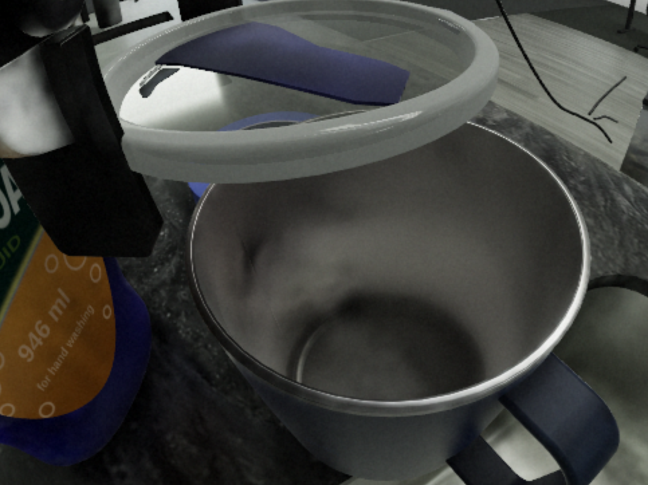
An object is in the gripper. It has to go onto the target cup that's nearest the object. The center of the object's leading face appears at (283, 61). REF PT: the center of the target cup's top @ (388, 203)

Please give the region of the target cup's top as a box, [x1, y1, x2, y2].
[183, 107, 592, 410]

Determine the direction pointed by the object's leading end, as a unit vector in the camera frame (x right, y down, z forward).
[-0.01, 0.80, 0.60]

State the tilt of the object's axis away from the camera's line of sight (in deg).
70.3

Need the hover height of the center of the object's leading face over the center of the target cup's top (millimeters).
23.4

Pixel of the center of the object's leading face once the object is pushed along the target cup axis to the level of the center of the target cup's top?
(294, 144)

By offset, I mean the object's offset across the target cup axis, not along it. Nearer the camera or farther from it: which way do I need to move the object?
Nearer the camera.

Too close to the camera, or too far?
Too far.

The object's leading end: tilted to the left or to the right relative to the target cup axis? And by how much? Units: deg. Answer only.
0.5° left
